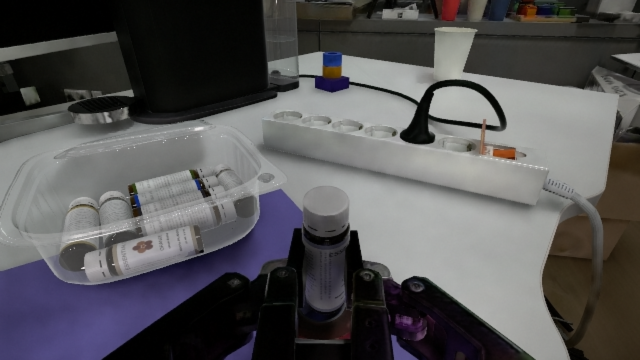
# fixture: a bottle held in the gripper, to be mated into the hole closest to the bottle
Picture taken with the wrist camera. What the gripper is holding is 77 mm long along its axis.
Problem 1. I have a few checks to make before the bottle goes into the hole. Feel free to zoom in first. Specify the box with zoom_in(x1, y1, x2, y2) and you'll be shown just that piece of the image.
zoom_in(240, 150, 440, 350)
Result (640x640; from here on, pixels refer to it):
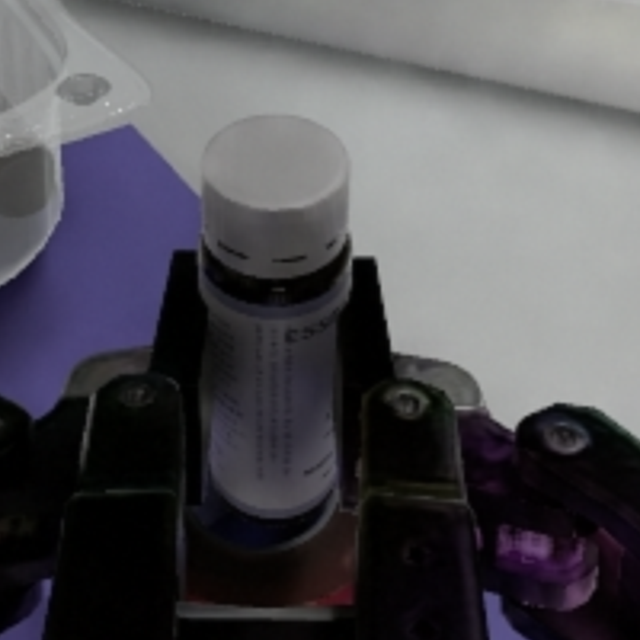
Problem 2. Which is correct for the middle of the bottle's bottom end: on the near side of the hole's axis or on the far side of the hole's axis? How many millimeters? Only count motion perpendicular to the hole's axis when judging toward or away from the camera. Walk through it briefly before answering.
Lower end at (274, 471), hole at (261, 482)
Gap along the axis ≈ 2.2 mm
Pushed straight in, it lands at (274, 479)
Its miss has a component of 2.8 px to the far side
Scale that way ≈ 4.44 px/mm
Offset = 2.8 / 4.44 = 0.6 mm
Answer: 0.6 mm to the far side
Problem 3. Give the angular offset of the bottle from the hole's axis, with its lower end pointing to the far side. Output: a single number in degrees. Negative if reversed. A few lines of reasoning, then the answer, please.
If it were straight, the bottle would be seen about 40° from end-on
It's seen about 33° from end-on
Its upper end leans 40 - 33 = 7° to the near side, so its lower end points to the far side
Answer: +7
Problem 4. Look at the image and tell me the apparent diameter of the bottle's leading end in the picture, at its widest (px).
125
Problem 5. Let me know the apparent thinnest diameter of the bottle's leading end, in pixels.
111
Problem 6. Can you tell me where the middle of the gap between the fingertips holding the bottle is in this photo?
(275, 305)
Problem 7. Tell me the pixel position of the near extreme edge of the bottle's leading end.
(273, 530)
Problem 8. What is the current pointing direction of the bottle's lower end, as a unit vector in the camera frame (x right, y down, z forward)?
[0.01, 0.80, 0.61]
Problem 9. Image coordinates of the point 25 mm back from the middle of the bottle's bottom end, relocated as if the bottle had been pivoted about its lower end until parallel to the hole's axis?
(275, 374)
